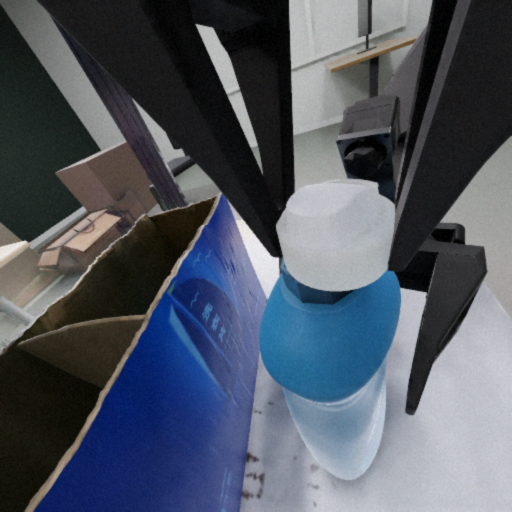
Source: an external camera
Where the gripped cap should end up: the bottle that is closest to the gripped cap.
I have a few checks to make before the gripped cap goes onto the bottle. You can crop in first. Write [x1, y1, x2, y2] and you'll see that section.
[240, 110, 480, 350]
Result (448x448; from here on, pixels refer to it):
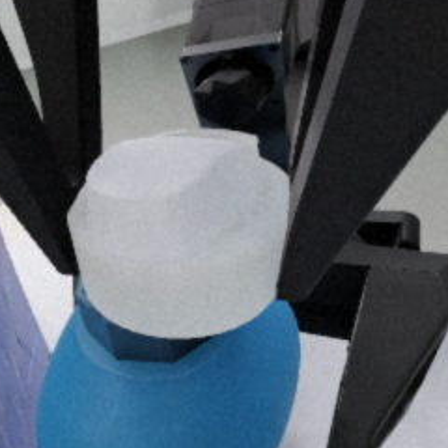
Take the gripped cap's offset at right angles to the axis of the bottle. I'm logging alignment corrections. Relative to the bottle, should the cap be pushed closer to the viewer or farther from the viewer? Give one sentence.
It should be pushed farther from the viewer.
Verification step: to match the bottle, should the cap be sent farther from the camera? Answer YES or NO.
YES
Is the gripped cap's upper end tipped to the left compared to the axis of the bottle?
no
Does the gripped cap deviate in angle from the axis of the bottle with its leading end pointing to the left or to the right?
left
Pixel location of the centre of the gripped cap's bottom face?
(174, 266)
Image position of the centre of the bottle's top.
(143, 274)
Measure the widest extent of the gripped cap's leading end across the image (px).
198
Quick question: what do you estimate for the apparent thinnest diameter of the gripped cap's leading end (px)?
125
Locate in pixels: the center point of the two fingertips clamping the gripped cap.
(173, 264)
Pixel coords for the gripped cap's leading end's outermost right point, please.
(277, 256)
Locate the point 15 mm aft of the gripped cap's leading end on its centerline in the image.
(172, 190)
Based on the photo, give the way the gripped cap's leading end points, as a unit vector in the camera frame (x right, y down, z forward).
[0.24, 0.74, 0.63]
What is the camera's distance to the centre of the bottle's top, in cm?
8.2 cm
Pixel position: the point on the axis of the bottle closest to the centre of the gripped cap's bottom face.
(140, 257)
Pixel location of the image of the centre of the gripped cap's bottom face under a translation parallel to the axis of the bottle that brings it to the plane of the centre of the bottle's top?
(176, 284)
